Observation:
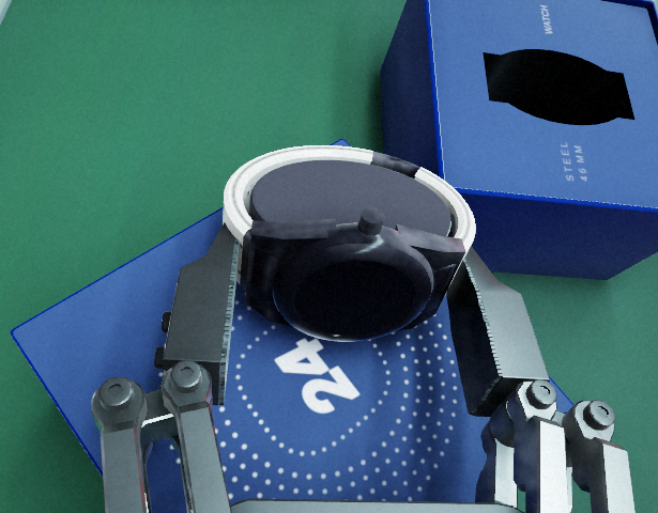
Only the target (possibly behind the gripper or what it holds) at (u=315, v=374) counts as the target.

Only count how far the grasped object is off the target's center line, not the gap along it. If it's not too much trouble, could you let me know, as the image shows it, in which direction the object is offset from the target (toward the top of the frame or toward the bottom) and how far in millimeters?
Toward the top of the frame, 10.8 mm
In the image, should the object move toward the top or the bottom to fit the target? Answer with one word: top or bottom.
bottom
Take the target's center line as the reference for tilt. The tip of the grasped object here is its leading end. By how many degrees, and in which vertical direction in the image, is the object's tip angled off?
20° down
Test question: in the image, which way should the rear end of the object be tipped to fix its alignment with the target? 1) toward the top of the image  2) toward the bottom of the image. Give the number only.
2
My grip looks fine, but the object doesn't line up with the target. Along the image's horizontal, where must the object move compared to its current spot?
To the left of it.
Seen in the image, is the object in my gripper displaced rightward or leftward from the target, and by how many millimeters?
Rightward, 5.8 mm
